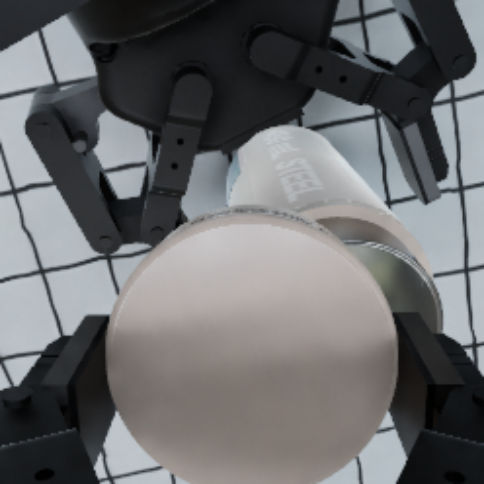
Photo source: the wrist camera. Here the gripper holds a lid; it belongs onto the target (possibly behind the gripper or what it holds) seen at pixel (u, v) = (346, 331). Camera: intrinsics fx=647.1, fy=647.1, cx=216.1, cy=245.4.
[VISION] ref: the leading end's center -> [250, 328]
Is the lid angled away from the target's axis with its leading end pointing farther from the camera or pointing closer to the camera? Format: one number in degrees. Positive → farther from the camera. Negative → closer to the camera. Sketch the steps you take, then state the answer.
Leading end at [250, 328]
20 mm back along its center line: [250, 352]
If it were straight, that would be at [255, 369]
The difference has a component of 17.0 px closer to the camera
At about 3.94 px/mm, that's 17.0 / 3.94 = 4.3 mm
Its rear end leans asin(4.3 / 20) = 12° that way, so its leading end points farther from the camera
Answer: 12
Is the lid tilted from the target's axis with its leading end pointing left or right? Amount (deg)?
0 degrees
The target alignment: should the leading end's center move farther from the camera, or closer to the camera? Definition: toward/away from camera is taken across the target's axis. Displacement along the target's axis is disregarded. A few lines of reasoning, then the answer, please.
Leading end at [250, 328], target at [346, 331]
Gap along the axis ≈ 15.7 mm
Pushed straight on, it lands at [248, 302]
Its miss has a component of 52.5 px closer to the camera
Scale that way ≈ 3.22 px/mm
Offset = 52.5 / 3.22 = 16.3 mm
Answer: farther
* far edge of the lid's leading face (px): [282, 443]
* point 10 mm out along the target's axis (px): [353, 348]
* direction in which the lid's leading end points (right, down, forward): [0.06, -0.14, 0.99]
